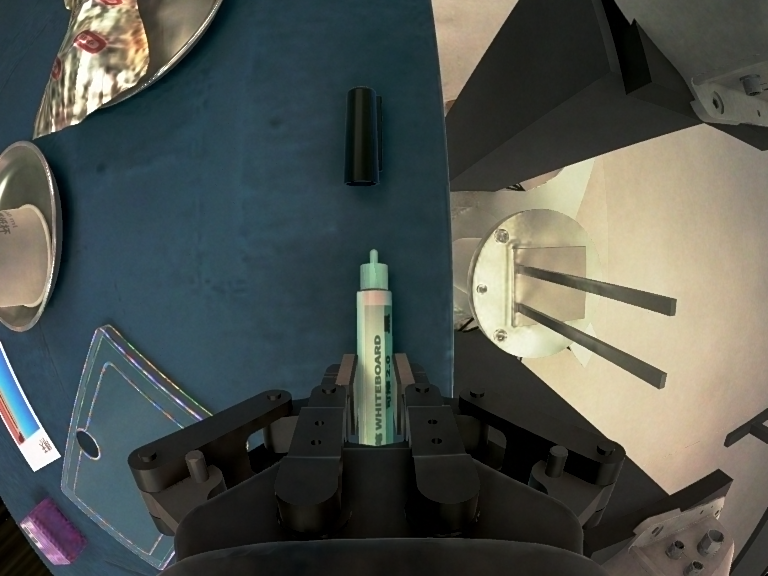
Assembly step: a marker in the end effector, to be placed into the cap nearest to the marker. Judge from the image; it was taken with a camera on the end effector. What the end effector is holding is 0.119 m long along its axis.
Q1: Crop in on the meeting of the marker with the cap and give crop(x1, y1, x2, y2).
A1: crop(250, 130, 480, 360)
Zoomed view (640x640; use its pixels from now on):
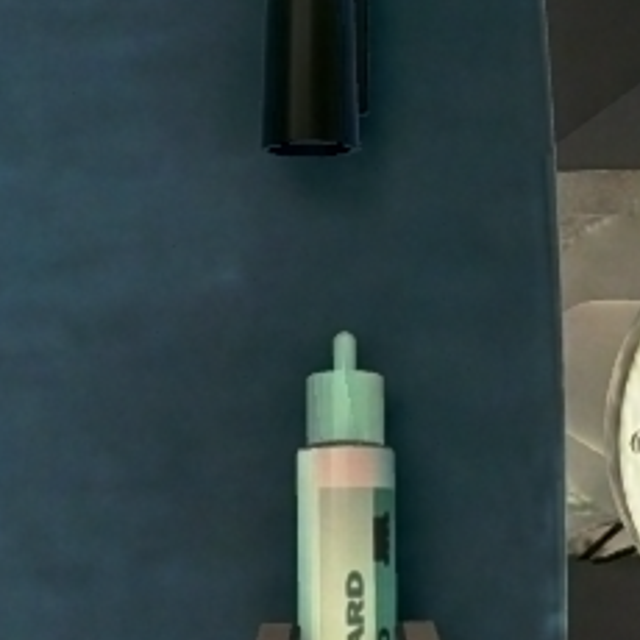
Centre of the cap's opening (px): (309, 150)
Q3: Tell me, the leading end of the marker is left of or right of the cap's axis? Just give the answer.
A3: Right
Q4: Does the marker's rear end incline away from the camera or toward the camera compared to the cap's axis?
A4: Toward
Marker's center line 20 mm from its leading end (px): (345, 450)
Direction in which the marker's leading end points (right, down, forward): [-0.01, -0.99, 0.12]
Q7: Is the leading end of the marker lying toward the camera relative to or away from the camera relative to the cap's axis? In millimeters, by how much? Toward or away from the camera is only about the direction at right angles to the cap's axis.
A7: Can't tell exactly from this view: somewhere between 6.0 mm toward and 7.0 mm away. I'd look again from closer, or from another side.
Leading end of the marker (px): (344, 332)
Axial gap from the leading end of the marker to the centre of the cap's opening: 30.2 mm
